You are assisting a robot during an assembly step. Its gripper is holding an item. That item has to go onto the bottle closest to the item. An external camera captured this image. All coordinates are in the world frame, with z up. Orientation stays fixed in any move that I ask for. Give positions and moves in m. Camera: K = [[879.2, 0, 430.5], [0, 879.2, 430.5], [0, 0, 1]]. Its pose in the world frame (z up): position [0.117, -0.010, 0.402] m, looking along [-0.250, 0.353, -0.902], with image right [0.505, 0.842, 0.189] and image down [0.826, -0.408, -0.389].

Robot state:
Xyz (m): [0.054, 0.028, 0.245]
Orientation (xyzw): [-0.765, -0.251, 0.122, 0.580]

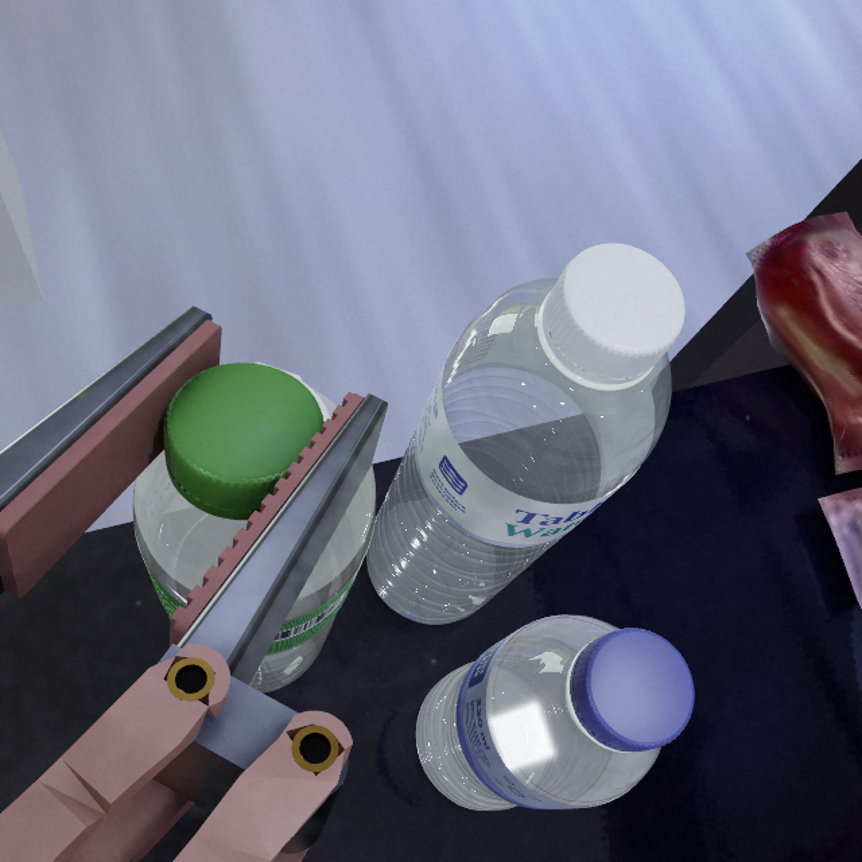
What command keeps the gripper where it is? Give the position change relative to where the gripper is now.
[0.000, 0.000, 0.000]
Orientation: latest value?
[-0.765, -0.251, 0.122, 0.580]
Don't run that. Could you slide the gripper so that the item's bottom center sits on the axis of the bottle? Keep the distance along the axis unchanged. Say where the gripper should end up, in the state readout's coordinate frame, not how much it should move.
[0.044, 0.037, 0.245]
